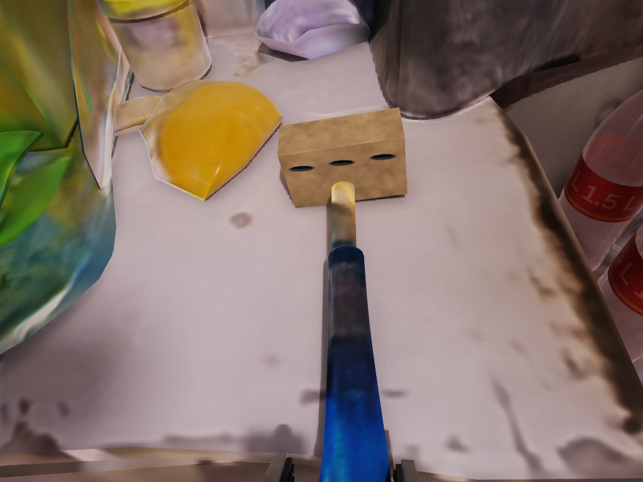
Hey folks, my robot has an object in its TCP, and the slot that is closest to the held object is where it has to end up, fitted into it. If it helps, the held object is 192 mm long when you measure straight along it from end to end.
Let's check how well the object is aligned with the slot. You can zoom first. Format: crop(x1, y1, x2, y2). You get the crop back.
crop(310, 140, 410, 240)
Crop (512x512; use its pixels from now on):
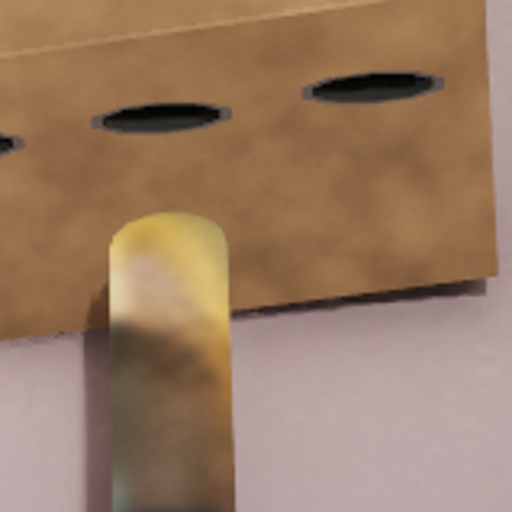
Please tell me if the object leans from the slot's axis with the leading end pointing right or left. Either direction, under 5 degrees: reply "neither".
neither
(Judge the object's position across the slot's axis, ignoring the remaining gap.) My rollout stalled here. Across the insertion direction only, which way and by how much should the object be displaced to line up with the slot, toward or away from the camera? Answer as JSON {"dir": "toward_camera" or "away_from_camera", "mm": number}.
{"dir": "toward_camera", "mm": 0.9}
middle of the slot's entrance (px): (161, 118)
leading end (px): (167, 213)
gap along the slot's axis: 14.9 mm
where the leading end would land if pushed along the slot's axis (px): (163, 123)
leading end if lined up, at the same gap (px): (165, 207)
